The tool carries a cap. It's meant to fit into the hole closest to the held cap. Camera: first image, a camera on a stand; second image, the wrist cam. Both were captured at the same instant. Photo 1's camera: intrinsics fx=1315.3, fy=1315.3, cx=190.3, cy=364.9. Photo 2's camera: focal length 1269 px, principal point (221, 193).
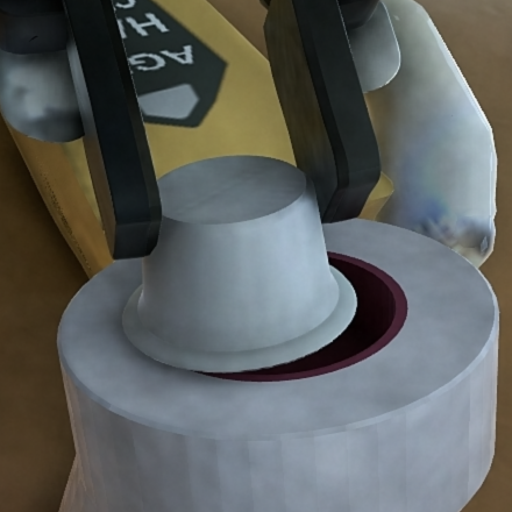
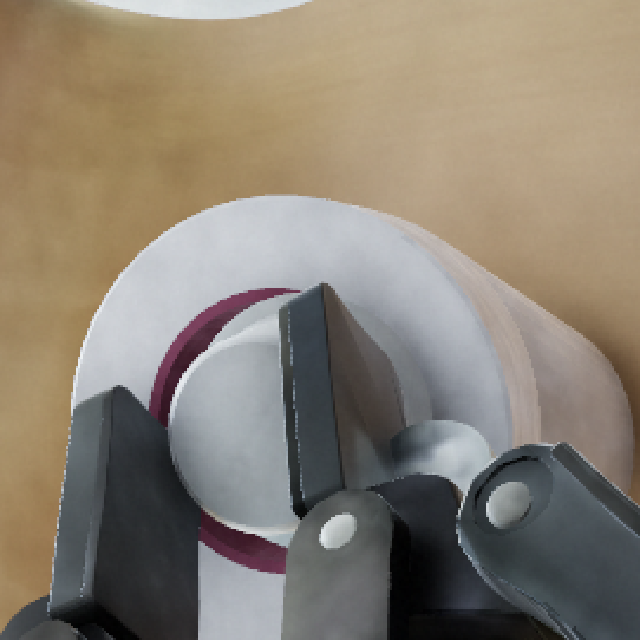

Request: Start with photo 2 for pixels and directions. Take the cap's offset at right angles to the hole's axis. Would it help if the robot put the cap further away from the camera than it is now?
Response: Yes
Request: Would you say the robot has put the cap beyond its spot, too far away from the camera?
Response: No
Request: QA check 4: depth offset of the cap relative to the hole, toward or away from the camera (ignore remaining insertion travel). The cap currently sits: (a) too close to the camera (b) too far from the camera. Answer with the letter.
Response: a
